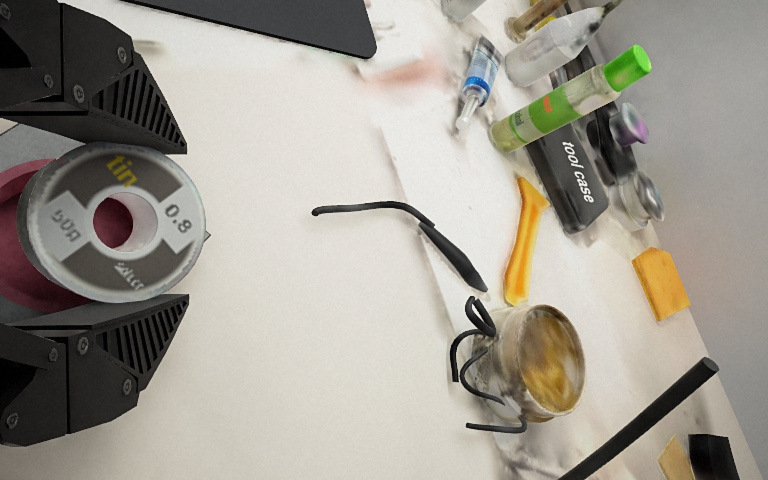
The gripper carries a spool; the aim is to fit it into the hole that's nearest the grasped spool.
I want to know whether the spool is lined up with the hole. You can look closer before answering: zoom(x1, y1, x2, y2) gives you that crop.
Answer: zoom(0, 110, 280, 390)
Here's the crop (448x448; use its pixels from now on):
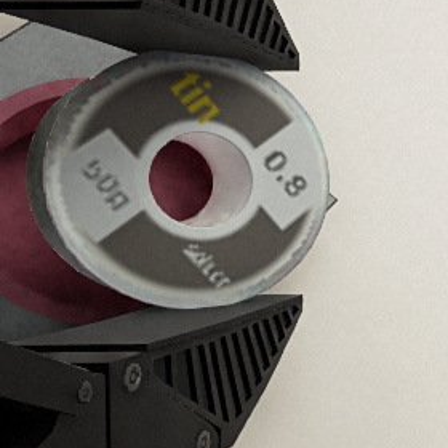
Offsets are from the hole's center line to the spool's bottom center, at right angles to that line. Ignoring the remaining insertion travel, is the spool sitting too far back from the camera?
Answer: Yes.
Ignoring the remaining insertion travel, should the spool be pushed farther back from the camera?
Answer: No.
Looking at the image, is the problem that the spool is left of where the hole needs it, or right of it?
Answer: It's right of it.
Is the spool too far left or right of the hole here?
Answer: right
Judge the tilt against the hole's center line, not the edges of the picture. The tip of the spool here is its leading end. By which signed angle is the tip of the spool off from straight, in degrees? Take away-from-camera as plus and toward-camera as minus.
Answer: +17°
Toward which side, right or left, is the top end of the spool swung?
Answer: right
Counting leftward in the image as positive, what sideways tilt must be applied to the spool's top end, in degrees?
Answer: 11°
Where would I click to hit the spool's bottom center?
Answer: (167, 181)
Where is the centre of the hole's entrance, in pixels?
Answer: (112, 197)
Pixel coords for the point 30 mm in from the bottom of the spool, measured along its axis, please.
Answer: (202, 182)
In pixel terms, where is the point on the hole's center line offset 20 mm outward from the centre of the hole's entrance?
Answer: (120, 171)
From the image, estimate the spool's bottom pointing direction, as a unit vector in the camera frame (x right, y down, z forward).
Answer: [-0.67, -0.04, 0.74]
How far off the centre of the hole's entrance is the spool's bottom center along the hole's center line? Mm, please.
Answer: 16.0 mm
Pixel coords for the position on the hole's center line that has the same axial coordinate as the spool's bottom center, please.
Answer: (118, 176)
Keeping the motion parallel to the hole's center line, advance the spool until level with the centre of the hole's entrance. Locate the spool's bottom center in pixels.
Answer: (158, 200)
